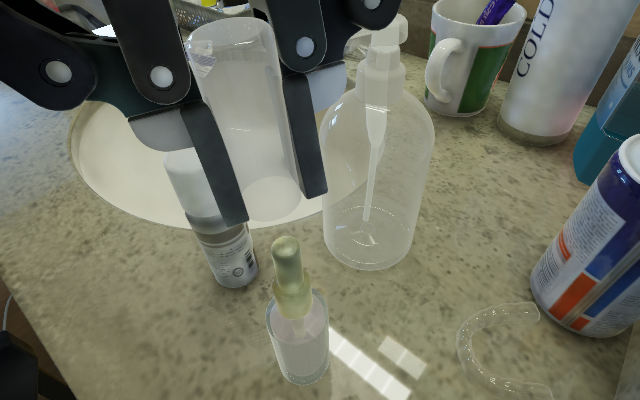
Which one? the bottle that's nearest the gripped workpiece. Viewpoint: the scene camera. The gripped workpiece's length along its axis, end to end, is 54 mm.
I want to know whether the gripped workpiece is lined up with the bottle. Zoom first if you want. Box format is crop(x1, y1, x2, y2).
crop(150, 60, 390, 300)
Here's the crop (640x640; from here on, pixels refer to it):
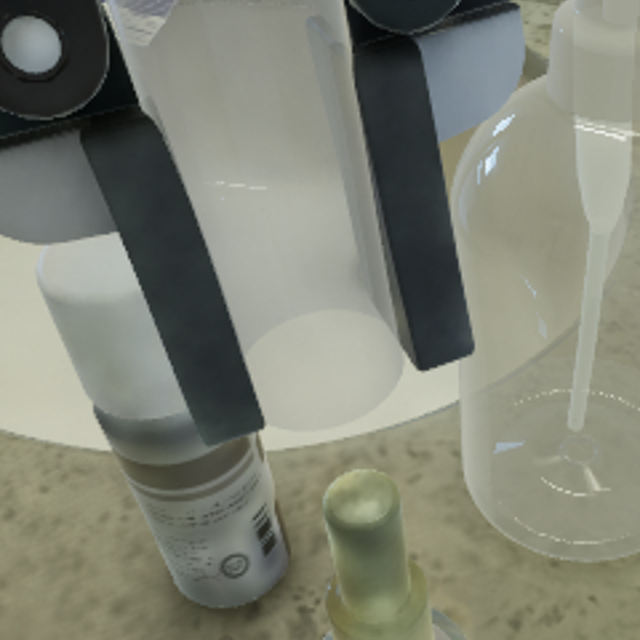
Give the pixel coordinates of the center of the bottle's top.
(360, 497)
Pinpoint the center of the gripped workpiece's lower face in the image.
(321, 367)
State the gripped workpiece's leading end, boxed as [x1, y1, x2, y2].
[237, 310, 404, 431]
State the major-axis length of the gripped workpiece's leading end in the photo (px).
171 px
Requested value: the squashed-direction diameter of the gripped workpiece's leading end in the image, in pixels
117 px
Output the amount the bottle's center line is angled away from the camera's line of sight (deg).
37 deg
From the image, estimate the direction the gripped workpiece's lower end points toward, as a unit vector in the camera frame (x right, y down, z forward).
[0.08, 0.69, 0.72]
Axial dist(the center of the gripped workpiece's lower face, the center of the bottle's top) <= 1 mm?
no
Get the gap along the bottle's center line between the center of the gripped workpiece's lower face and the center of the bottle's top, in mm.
31.7 mm
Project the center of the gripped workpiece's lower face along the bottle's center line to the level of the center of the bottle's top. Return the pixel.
(351, 515)
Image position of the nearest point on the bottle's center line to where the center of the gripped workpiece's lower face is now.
(333, 348)
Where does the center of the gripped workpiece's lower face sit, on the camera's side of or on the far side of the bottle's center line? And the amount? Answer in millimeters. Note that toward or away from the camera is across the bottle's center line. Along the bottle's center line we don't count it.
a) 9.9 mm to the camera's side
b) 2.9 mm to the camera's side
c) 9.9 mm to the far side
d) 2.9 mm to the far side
b
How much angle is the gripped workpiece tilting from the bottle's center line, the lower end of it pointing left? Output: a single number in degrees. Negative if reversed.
-2
